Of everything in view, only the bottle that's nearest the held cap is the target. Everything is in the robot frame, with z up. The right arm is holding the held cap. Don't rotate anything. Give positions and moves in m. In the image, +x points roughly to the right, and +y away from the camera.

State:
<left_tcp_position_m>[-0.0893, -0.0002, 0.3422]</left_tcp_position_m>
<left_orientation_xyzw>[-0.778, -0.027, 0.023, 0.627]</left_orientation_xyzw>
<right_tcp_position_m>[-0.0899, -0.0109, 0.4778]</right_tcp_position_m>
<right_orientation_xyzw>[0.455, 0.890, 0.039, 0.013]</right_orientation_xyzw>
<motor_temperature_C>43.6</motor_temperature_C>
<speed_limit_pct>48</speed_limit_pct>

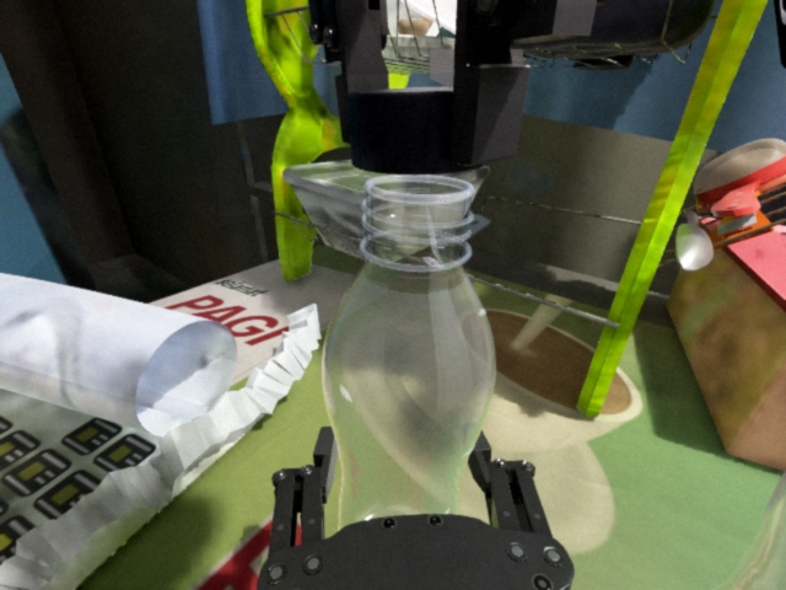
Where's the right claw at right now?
[-0.0899, -0.0109, 0.4778]

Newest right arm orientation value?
[0.455, 0.890, 0.039, 0.013]
